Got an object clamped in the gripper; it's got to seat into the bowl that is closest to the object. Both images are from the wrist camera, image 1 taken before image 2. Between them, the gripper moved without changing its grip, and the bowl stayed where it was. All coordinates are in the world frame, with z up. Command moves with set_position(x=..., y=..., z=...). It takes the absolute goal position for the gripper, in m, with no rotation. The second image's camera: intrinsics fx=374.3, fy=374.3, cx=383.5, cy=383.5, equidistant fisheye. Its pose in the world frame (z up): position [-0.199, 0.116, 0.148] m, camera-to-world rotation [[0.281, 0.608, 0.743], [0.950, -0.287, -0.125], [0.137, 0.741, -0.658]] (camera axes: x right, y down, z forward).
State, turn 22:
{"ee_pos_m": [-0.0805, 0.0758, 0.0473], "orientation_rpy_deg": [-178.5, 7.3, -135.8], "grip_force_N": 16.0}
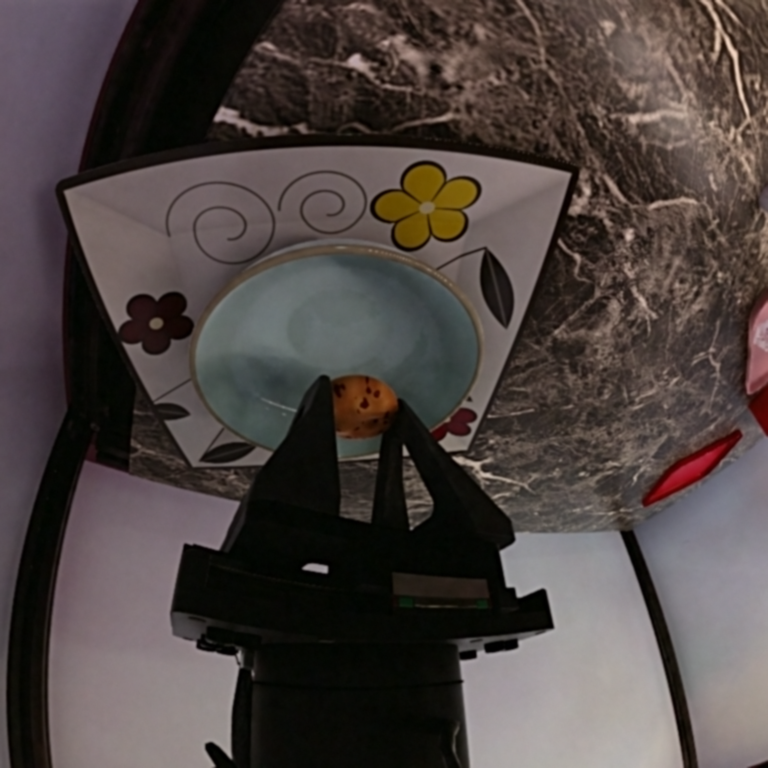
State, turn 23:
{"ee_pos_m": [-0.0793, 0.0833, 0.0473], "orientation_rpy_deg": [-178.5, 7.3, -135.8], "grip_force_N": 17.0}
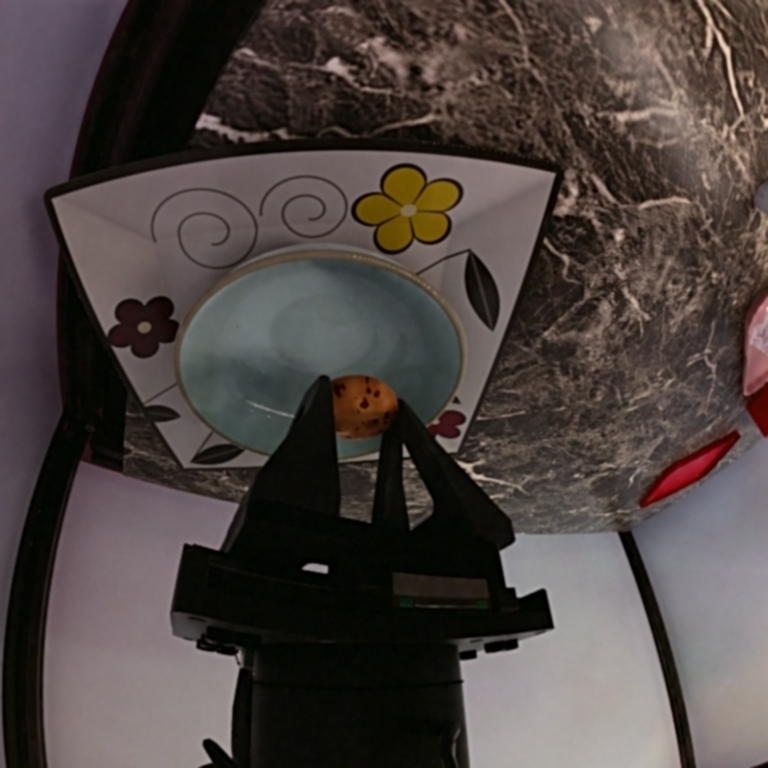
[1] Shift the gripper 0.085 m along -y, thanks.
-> set_position(x=-0.0793, y=-0.0017, z=0.0473)

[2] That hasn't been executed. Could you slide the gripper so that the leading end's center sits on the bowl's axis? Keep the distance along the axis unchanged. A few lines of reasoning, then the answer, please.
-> Now at [-0.0793, 0.0833, 0.0473]
Move by [-0.0136, -0.0104, 0.0000]
x: -0.0793 - 0.0136 = -0.0929
y: 0.0833 - 0.0104 = 0.0729
z: 0.0473 + 0.0000 = 0.0473
Final answer: set_position(x=-0.0929, y=0.0729, z=0.0473)
